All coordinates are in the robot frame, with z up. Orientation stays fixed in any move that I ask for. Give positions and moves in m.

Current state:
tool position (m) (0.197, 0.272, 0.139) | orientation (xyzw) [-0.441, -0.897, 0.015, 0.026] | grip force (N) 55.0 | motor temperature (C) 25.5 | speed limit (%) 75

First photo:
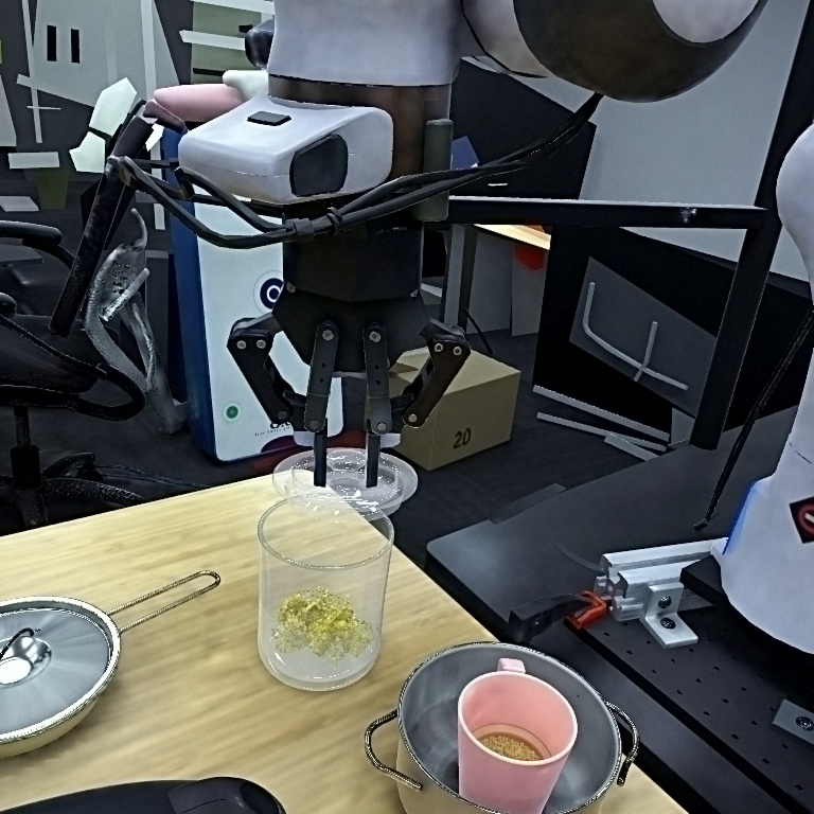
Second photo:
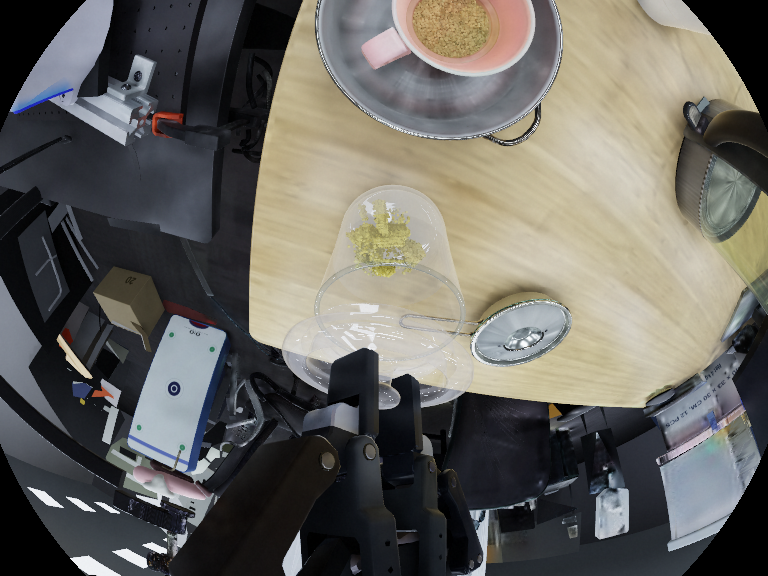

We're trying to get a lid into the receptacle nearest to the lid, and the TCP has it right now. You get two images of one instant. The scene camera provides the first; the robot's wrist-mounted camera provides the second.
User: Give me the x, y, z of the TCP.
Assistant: (0.197, 0.272, 0.139)

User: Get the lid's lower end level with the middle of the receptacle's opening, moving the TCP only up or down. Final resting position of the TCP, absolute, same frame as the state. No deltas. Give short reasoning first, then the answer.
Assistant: Now at (0.197, 0.272, 0.139)
Move by (0.000, 0.000, -0.023)
x: 0.197 + 0.000 = 0.197
y: 0.272 + 0.000 = 0.272
z: 0.139 - 0.023 = 0.116
Answer: (0.197, 0.272, 0.116)
